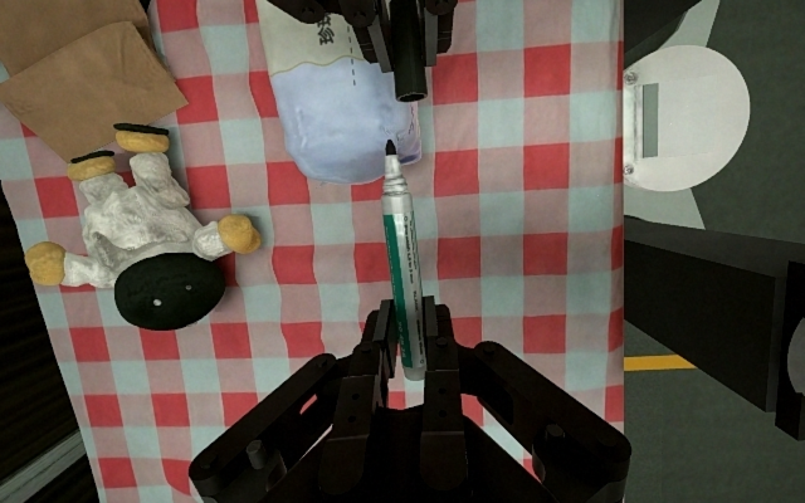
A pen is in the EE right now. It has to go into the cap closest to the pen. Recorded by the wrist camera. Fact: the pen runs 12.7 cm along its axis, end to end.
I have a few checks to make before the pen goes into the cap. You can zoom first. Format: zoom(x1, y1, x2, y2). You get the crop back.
zoom(310, 70, 460, 220)
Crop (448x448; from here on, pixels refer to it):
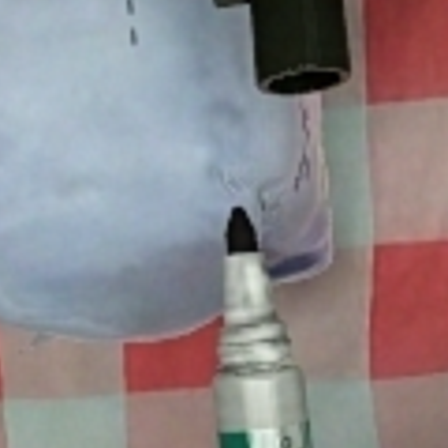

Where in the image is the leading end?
(237, 206)

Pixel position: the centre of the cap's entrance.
(304, 82)

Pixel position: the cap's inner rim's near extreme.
(304, 72)

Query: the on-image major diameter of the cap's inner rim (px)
76 px

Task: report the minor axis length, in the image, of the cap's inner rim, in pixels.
20 px

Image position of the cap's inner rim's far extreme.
(303, 92)

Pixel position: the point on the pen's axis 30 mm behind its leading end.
(259, 392)

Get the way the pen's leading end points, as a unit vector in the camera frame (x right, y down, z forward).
[-0.12, -0.97, -0.21]

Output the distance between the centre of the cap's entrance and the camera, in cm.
18.9 cm

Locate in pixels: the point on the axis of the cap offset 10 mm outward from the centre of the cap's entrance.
(310, 144)

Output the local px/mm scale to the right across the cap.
5.9

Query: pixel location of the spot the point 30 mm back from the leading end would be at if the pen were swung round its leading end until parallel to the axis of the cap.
(258, 392)

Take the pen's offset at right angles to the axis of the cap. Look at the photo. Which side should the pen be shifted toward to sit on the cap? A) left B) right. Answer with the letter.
B

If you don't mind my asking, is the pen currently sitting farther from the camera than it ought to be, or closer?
closer

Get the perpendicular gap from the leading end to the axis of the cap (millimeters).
16.4 mm
